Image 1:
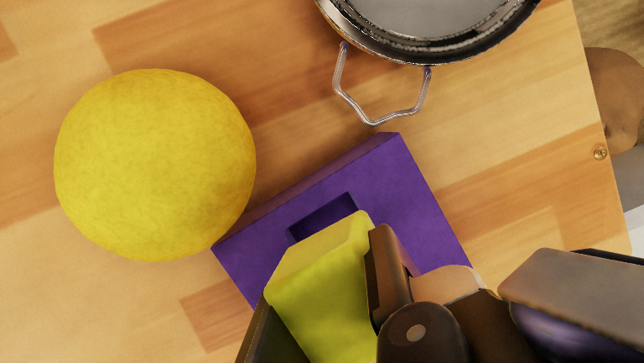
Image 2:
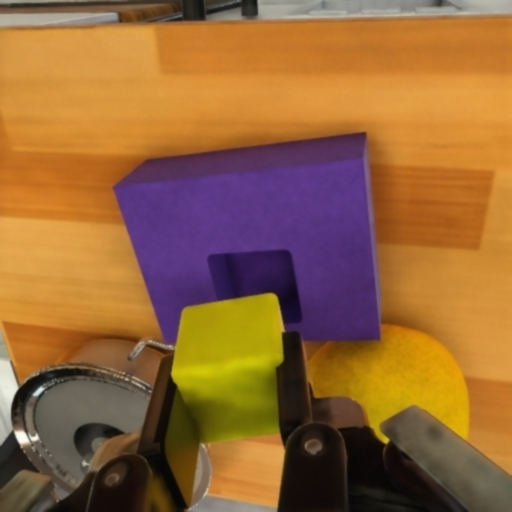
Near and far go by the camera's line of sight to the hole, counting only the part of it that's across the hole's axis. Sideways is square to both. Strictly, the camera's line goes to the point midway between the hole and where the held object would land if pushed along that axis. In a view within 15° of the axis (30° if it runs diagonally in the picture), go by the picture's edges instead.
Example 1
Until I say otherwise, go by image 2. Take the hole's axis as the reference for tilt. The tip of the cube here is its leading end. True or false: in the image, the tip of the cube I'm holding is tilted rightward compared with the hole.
False

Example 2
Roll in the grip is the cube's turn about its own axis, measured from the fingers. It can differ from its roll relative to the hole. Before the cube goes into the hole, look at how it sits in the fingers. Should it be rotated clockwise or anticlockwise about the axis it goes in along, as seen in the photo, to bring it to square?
It should be rotated anticlockwise.
